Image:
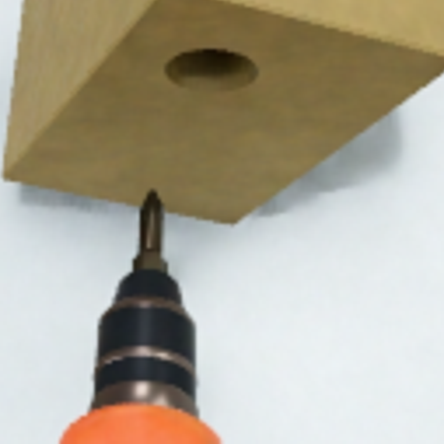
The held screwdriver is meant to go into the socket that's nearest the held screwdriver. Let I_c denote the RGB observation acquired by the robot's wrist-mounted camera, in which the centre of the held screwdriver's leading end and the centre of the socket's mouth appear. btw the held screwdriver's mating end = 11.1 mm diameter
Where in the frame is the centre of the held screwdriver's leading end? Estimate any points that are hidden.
(152, 191)

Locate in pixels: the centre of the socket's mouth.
(211, 71)

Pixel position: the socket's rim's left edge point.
(164, 69)

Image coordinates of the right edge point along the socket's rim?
(258, 73)

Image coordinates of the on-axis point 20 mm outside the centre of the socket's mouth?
(210, 228)

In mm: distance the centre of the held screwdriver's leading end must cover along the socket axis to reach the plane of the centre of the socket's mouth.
13.2 mm

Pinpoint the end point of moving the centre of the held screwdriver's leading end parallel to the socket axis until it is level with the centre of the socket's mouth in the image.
(156, 93)

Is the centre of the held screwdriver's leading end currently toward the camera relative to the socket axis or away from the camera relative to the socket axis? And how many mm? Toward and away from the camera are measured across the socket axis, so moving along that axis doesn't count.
away, 6.7 mm

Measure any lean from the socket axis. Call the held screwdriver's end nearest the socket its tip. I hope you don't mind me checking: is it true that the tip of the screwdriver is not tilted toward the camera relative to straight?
Yes

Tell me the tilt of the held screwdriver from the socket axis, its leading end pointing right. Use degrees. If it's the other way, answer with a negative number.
-0.3
